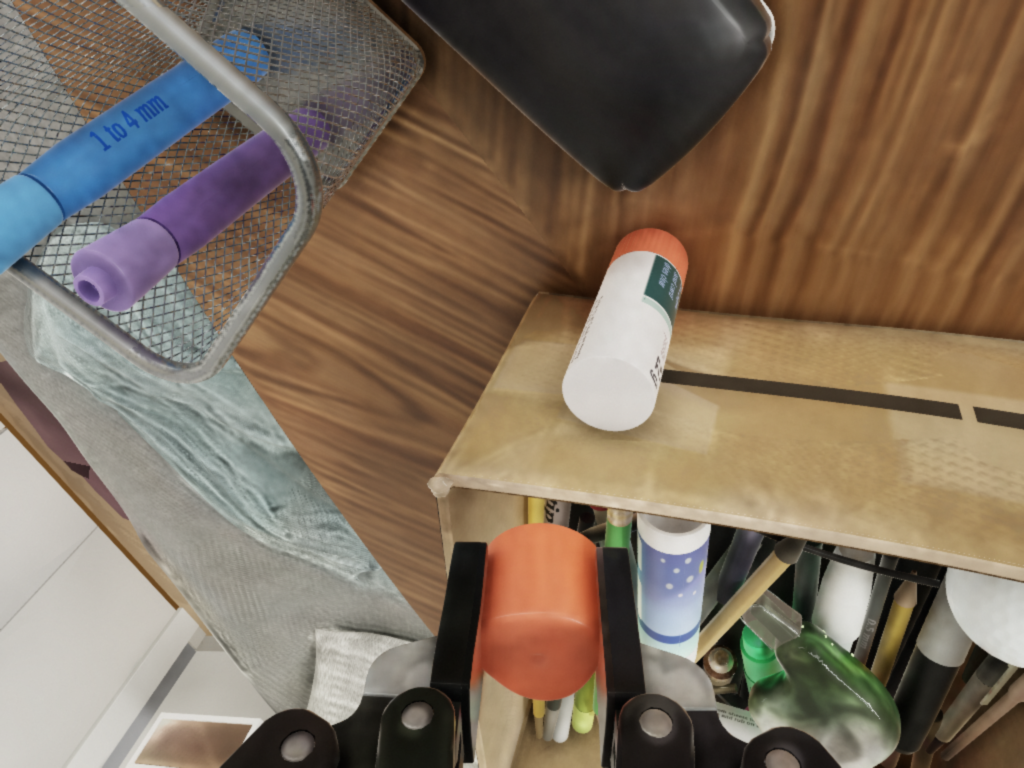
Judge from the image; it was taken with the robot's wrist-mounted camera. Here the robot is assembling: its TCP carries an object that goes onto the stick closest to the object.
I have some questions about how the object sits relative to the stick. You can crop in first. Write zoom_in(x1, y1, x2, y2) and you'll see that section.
zoom_in(430, 190, 870, 630)
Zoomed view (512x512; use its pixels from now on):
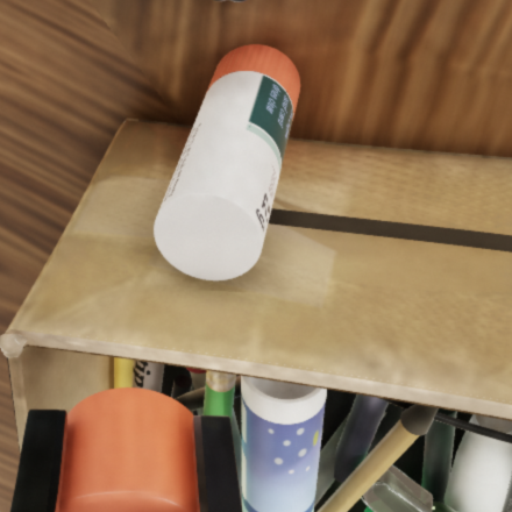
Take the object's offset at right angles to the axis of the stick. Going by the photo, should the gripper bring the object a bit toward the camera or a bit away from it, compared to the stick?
A bit toward the camera, 6.8 mm.
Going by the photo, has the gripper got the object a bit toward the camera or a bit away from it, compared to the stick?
A bit away from the camera, 6.8 mm.
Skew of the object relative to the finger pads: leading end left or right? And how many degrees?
Right, 2°
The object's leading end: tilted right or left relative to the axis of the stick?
Left
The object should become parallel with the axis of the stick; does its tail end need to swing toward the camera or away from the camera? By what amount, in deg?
Away, 8°
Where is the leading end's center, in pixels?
(131, 440)
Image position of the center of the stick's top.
(206, 238)
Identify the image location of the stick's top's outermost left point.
(154, 221)
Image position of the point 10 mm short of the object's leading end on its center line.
(129, 480)
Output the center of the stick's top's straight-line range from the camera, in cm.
21.0 cm
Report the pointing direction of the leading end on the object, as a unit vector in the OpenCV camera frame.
[0.08, -0.53, 0.85]
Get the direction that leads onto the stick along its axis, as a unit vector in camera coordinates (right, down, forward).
[0.29, -0.59, 0.75]
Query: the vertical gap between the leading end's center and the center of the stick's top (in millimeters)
57.7 mm
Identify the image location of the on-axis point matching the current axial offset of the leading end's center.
(147, 422)
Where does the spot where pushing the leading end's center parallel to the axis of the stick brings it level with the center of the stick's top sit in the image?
(192, 256)
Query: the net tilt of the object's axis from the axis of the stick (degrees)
14°
